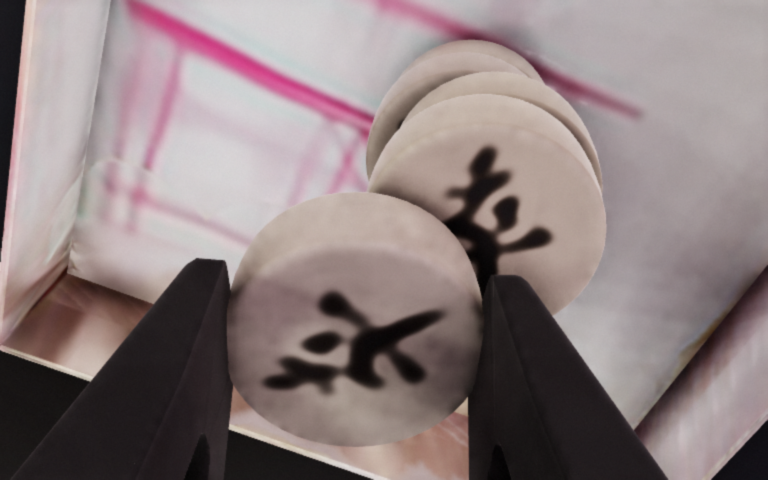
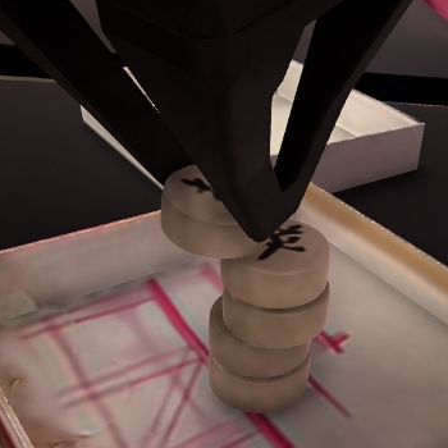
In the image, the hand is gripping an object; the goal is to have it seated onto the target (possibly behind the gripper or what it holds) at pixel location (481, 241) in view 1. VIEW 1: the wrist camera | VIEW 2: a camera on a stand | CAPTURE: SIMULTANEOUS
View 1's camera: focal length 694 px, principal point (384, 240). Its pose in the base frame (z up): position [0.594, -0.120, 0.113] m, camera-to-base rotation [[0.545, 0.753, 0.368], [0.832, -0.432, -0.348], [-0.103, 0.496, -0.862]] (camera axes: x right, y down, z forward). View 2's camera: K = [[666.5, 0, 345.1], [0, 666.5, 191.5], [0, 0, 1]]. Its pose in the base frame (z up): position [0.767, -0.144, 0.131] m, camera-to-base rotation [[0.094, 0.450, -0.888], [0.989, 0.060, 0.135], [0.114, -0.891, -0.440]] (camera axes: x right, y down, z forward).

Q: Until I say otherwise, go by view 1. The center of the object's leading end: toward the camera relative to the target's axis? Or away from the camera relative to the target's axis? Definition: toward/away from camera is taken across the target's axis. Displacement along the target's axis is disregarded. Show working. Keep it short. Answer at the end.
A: View 1: leading end at (356, 294), target at (481, 241)
View 2: leading end at (216, 226), target at (277, 242)
Let g be the gap along the axis, d the offset away from view 1's camera, and s the offset to the right in view 1
s ≈ -12.9 mm
In view 1 it looks 5.4 mm out along the axis: 0.5 g + 0.85 d + 0.15 s = 5.4
In view 2 it looks 2.6 mm out along the axis: 0.86 g - 0.42 d - 0.29 s = 2.6
Solving: g = 2.2 mm, d = 7.3 mm
=> Away
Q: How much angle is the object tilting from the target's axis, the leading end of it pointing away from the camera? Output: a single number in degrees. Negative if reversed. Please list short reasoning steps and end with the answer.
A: If it were straight, the object would be seen about 35° from end-on
It's seen about 35° from end-on
Its back end leans 35 - 35 = 0°
=> 0
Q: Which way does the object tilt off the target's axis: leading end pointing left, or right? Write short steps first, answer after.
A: Leading end at (356, 294)
10 mm back along its center line: (354, 353)
If it were straight, that would be at (342, 351)
The difference has a component of 12.3 px right
At about 10.11 px/mm, that's 12.3 / 10.11 = 1.2 mm
Its back end leans asin(1.2 / 10) = 7° that way, so its leading end points left
=> Left
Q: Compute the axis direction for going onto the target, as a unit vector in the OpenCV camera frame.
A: [0.10, -0.50, 0.86]
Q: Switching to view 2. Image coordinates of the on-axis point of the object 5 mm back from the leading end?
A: (219, 209)
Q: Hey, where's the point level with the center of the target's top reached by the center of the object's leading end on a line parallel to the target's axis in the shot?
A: (216, 234)
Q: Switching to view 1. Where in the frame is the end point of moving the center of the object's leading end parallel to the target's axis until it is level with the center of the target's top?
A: (359, 283)
